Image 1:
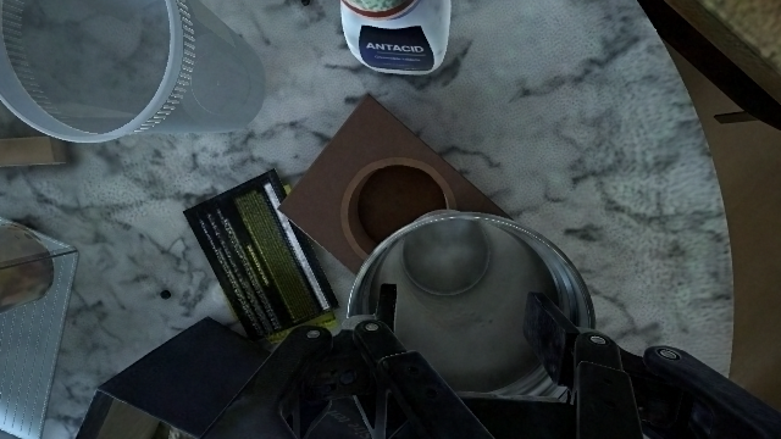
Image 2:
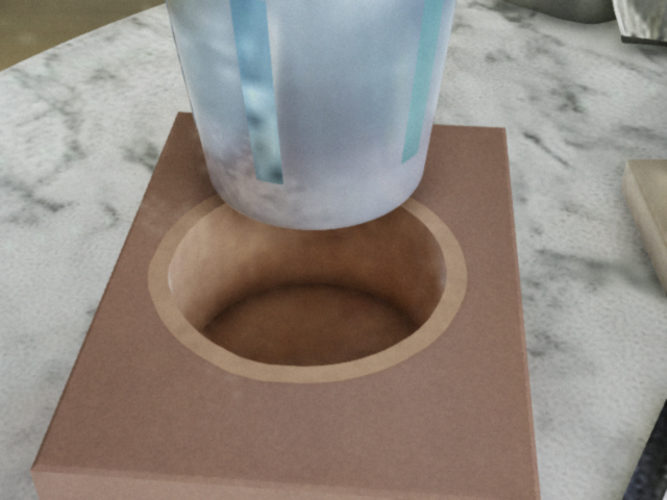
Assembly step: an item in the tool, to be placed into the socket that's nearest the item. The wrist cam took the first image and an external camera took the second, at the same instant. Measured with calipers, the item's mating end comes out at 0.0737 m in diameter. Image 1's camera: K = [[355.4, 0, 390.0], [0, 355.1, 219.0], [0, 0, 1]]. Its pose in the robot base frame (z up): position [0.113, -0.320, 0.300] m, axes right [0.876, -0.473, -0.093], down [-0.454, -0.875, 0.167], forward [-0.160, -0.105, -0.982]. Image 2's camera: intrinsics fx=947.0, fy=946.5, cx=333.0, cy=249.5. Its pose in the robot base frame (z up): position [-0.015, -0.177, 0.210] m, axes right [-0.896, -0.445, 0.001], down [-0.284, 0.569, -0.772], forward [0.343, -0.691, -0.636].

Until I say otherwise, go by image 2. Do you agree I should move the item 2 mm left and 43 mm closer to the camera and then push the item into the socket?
Yes. It's already straight, so go ahead.
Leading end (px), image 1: (445, 252)
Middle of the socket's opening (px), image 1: (398, 215)
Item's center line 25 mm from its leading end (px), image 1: (448, 262)
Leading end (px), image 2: (314, 170)
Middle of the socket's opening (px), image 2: (307, 265)
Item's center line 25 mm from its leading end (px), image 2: (313, 98)
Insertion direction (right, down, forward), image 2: [0.00, 0.77, 0.64]
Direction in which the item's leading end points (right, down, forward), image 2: [0.00, 0.78, 0.63]
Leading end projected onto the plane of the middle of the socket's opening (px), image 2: (314, 172)
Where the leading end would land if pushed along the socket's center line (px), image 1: (445, 251)
